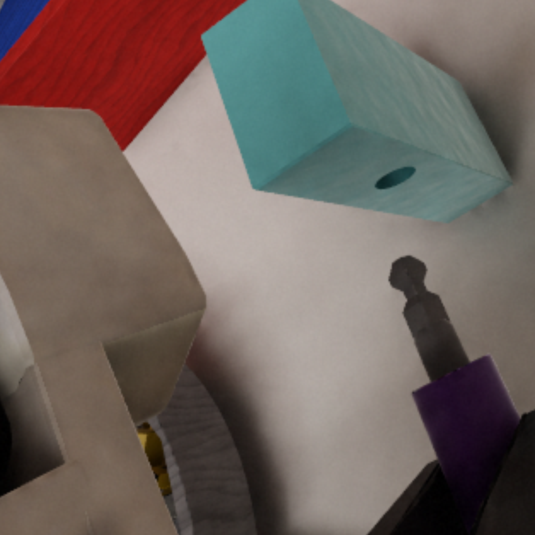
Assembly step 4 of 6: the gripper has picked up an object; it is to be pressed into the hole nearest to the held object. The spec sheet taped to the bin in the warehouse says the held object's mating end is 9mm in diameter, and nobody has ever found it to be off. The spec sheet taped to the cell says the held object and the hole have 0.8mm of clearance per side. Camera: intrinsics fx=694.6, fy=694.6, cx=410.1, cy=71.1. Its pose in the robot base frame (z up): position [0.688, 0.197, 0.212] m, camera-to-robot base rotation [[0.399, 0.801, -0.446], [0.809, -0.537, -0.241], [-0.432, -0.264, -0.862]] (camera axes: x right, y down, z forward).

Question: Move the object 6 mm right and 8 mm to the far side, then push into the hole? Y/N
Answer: No. Tilt the object's back end 3 deg to the near side, pivoting on its leading end. Then make that move, and guide it straight in.
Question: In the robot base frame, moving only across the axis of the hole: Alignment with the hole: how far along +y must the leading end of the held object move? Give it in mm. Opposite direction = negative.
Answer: 3
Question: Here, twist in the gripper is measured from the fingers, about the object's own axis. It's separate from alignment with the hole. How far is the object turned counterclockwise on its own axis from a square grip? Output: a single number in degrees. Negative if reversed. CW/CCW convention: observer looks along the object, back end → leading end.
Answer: 21
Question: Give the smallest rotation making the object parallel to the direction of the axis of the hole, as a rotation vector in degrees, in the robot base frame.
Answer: [0, -3, 1]
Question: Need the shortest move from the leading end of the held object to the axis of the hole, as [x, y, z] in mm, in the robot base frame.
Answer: [0.0, 2.6, -10.1]
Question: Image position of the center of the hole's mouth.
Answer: [395, 178]
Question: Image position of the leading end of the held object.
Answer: [400, 258]
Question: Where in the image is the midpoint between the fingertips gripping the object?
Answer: [503, 461]
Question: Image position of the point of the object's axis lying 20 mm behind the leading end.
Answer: [440, 348]
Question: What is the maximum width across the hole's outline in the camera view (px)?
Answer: 44
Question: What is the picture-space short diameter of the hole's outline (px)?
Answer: 14
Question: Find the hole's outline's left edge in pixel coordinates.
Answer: [375, 187]
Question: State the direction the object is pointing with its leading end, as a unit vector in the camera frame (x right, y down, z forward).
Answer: [-0.41, -0.82, 0.39]
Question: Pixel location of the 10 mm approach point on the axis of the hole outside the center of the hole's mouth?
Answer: [411, 214]
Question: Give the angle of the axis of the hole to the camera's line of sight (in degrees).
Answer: 71
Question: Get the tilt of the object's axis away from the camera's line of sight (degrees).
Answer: 80
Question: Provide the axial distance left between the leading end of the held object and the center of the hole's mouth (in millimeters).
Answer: 20
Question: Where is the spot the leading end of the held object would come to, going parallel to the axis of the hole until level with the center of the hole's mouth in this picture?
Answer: [366, 177]
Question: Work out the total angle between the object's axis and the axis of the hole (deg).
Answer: 3
